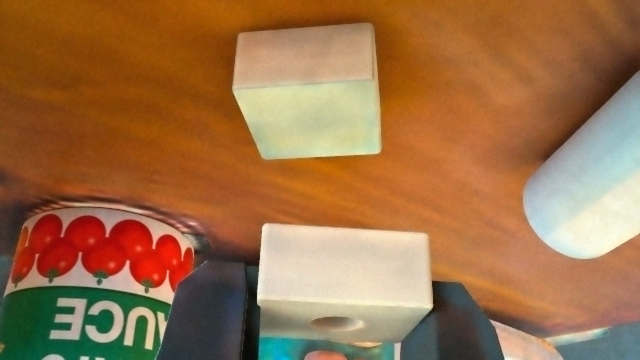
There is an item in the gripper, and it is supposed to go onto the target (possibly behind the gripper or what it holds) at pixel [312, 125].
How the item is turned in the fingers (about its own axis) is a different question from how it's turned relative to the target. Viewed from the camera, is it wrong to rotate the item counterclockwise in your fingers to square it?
Yes

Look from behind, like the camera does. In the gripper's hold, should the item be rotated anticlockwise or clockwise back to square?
It should be rotated clockwise by 3 degrees.

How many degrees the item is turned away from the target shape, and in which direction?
12° clockwise

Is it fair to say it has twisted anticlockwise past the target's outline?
No

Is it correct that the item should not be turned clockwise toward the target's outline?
Yes

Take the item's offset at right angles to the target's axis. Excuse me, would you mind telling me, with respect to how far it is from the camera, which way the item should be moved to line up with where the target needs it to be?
Nearer the camera

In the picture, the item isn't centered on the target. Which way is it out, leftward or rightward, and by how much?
Rightward, 6.0 mm
